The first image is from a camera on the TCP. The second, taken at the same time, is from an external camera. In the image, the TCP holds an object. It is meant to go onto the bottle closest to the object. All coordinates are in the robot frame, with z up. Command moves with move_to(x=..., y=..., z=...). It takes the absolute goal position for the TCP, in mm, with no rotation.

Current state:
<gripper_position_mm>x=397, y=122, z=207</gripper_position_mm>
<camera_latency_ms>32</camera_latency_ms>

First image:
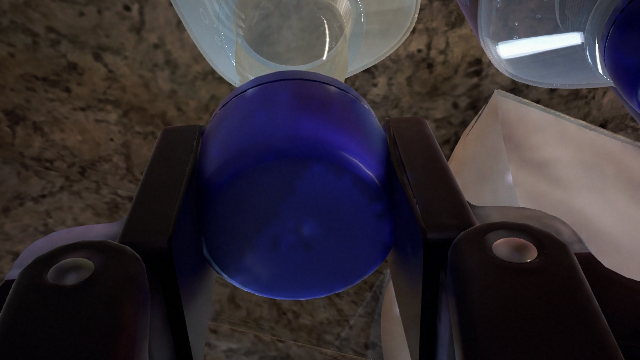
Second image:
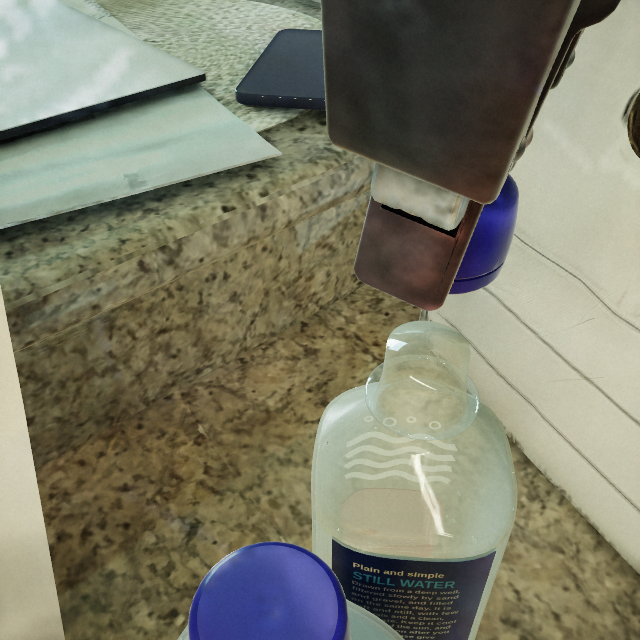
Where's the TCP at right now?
x=397, y=122, z=207
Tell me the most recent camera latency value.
32 ms
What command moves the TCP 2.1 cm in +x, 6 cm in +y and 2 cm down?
move_to(x=418, y=182, z=187)
